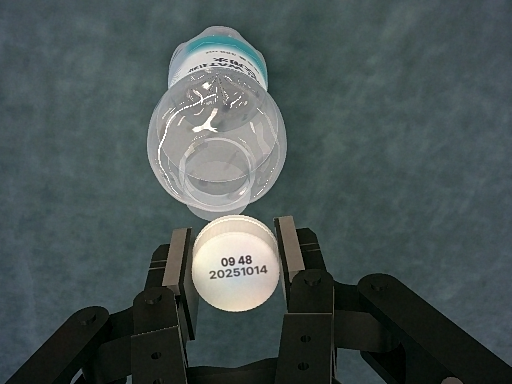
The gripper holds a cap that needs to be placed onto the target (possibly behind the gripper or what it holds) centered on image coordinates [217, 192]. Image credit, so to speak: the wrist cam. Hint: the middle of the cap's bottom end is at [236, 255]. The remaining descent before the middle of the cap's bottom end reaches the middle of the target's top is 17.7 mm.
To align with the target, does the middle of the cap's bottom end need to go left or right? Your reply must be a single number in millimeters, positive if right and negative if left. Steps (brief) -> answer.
Leading end at [236, 255], target at [217, 192]
Gap along the axis ≈ 17.7 mm
Pushed straight on, it lands at [234, 229]
Its miss has a component of 17.1 px right
Scale that way ≈ 2.69 px/mm
Offset = 17.1 / 2.69 = 6.4 mm
Answer: -6.4

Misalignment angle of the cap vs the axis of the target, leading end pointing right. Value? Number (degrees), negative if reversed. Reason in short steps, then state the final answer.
Leading end at [236, 255]
10 mm back along its center line: [235, 267]
If it were straight, that would be at [236, 271]
The difference has a component of 0.8 px left
At about 2.98 px/mm, that's 0.8 / 2.98 = 0.3 mm
Its tail end leans asin(0.3 / 10) = 2° that way, so its leading end points right
Answer: 2

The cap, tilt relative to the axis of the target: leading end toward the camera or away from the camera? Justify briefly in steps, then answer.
If it were straight, the cap would be seen about 34° from end-on
It's seen about 24° from end-on
Its tail end leans 34 - 24 = 10° toward the camera, so its leading end points away from the camera
Answer: Away

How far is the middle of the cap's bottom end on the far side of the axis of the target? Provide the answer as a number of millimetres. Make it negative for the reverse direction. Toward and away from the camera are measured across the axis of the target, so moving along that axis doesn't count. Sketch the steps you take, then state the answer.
Leading end at [236, 255], target at [217, 192]
Gap along the axis ≈ 17.7 mm
Pushed straight on, it lands at [234, 229]
Its miss has a component of 37.2 px away from the camera
Scale that way ≈ 2.34 px/mm
Offset = 37.2 / 2.34 = 15.9 mm
Answer: 15.9
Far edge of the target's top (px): [217, 221]
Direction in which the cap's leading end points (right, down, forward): [-0.03, -0.31, 0.95]
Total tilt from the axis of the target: 10 deg
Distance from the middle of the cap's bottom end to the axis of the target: 17.1 mm
